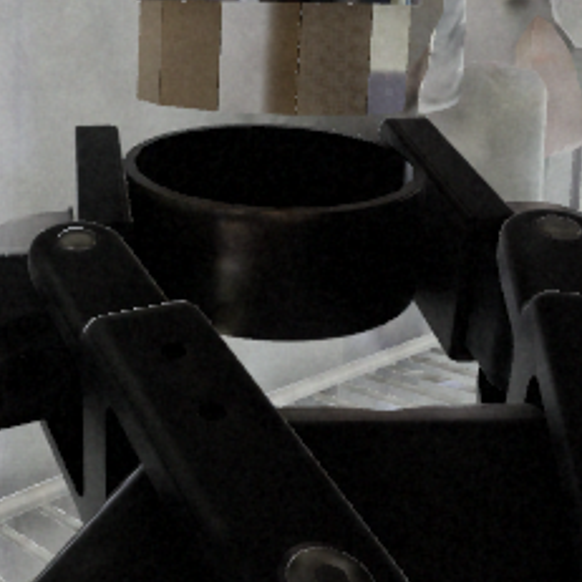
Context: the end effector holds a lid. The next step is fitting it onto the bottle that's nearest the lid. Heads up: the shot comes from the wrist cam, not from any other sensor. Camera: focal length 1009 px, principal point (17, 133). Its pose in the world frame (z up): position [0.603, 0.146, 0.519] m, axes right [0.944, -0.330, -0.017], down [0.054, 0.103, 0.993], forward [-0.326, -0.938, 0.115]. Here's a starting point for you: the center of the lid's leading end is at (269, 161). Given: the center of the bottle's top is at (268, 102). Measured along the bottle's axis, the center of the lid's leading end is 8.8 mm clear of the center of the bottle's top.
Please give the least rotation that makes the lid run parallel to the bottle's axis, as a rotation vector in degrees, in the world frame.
[-10, 1, 0]
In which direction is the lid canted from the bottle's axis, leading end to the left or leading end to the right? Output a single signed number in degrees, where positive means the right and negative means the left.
0
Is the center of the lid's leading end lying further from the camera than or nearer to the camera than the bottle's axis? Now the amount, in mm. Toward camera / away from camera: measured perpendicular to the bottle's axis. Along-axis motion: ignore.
Hard to tell from this view: somewhere between 11 mm nearer and 9 mm further. I'd look again from closer, or from another side.
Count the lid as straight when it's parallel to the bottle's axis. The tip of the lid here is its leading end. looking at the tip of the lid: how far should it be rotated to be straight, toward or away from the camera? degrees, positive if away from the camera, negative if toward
+10°
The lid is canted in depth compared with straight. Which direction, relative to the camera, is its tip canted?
Toward the camera
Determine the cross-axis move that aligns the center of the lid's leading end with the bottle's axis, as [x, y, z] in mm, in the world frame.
[-0.5, 0.0, 0.0]
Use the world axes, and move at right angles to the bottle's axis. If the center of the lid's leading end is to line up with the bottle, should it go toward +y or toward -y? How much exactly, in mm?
Unclear from this view: probably between 2 mm -y and 11 mm +y. I'd look again from closer, or from another side.
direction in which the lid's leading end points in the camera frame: [-0.03, -0.96, -0.27]
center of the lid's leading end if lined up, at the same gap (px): (265, 161)
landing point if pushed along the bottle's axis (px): (272, 103)
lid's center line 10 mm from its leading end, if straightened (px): (266, 227)
